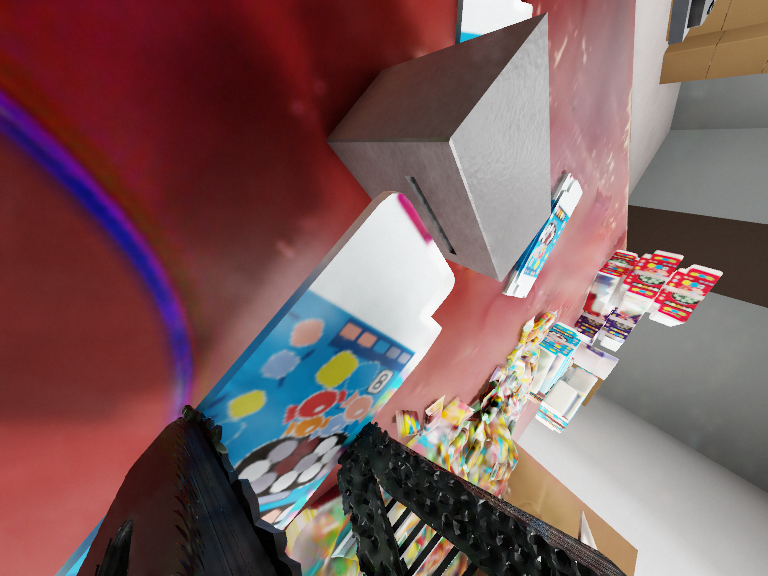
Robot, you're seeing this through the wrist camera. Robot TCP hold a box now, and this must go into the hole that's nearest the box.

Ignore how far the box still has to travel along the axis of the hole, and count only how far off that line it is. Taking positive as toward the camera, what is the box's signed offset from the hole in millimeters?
+26.6 mm
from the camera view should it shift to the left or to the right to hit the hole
to the left
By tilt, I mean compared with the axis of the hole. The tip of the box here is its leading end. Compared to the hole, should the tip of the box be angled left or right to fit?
Left.
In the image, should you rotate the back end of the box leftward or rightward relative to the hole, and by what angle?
Rightward, 2°
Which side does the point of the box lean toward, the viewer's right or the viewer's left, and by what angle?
The viewer's right, 2°
